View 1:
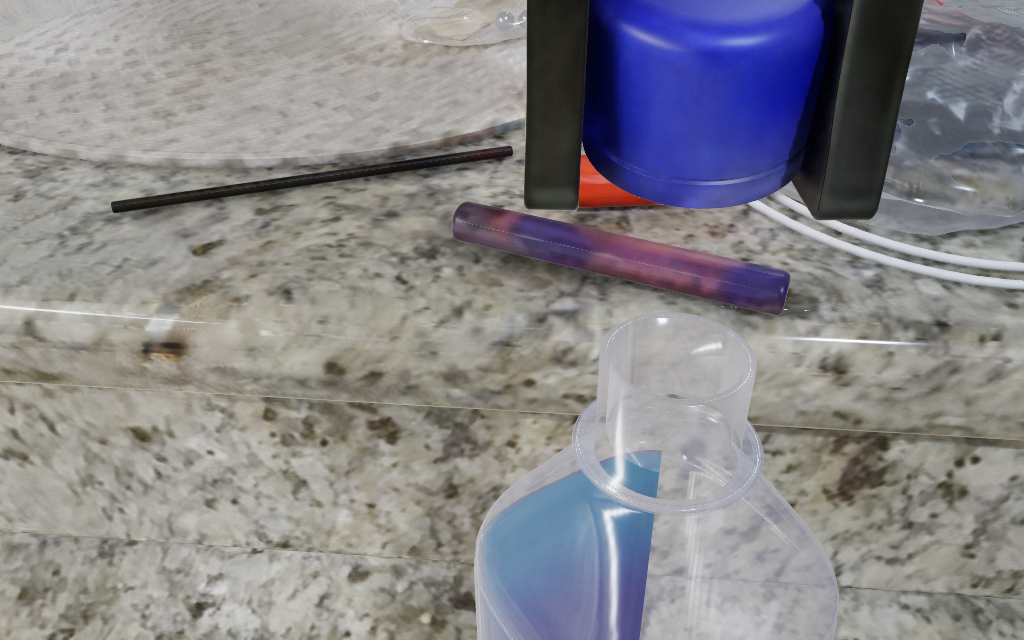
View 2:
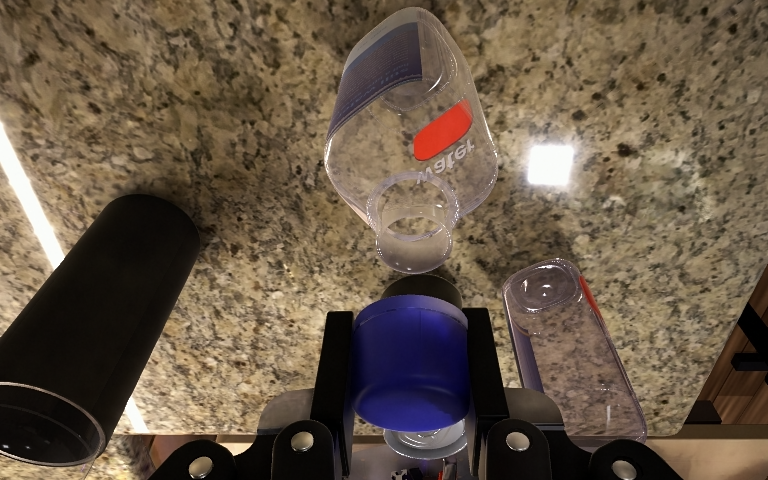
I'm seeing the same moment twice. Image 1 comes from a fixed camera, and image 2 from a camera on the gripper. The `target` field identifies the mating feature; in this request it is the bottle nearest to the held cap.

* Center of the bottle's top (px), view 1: [677, 355]
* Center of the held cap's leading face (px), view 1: [692, 139]
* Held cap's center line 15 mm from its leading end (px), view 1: [705, 40]
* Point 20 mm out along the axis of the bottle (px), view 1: [691, 250]
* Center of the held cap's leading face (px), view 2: [411, 327]
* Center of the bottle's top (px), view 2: [413, 244]
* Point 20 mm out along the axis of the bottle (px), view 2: [415, 285]
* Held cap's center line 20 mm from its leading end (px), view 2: [411, 398]
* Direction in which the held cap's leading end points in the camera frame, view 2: [0.03, -0.75, 0.67]
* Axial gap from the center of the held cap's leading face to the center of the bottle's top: 37.6 mm
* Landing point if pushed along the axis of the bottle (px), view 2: [408, 243]
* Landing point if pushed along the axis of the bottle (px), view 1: [666, 353]

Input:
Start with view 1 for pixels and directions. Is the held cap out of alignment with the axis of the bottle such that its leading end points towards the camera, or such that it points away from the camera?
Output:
Away

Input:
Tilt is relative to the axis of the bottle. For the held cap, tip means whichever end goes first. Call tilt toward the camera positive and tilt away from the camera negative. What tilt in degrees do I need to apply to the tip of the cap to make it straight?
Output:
+12°

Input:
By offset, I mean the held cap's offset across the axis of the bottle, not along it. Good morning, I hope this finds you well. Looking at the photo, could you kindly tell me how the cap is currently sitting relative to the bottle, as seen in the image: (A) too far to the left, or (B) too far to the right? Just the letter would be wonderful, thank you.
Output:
A

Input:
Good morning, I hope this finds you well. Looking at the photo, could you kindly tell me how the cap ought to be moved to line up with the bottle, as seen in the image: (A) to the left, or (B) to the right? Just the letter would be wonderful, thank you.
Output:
B

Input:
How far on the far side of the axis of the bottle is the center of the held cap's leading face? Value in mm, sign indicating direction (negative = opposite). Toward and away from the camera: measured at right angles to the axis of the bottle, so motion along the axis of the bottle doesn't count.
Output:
0.2

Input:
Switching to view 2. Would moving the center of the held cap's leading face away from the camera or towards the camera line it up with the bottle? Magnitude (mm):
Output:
Away, 0.5 mm

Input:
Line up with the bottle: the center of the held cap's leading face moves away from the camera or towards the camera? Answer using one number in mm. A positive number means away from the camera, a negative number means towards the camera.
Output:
0.5
